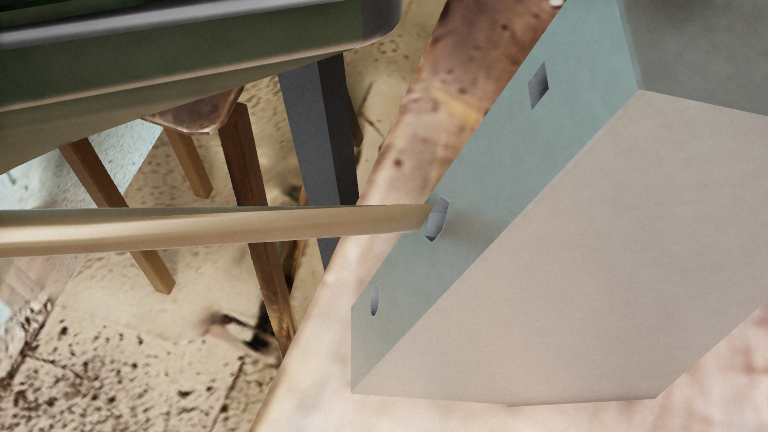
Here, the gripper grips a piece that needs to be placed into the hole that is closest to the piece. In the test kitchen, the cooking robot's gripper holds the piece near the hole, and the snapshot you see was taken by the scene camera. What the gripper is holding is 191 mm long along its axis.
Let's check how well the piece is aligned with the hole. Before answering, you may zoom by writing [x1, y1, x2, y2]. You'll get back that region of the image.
[250, 30, 530, 310]
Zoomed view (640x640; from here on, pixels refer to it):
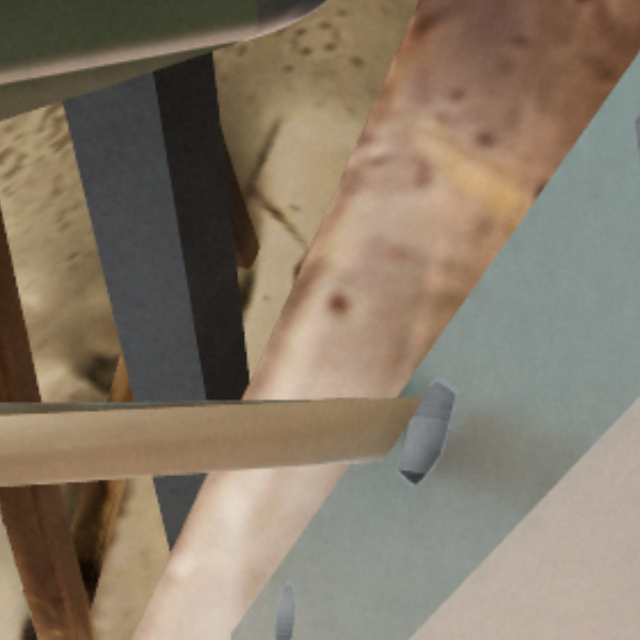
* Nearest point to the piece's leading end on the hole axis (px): [395, 429]
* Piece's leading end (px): [401, 430]
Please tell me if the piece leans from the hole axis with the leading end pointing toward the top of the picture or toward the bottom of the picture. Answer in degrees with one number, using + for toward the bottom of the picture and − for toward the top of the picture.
-9
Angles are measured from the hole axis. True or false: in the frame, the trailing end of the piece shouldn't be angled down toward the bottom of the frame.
True
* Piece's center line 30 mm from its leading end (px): [94, 441]
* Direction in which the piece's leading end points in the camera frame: [0.95, -0.03, 0.31]
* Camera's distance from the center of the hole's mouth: 16.2 cm
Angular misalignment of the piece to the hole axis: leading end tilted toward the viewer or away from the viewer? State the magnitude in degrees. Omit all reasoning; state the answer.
Away, 3°
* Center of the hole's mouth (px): [425, 433]
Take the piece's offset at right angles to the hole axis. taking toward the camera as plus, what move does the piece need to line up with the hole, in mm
-1.9 mm
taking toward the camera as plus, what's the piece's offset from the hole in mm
+1.9 mm
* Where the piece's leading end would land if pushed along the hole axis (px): [432, 434]
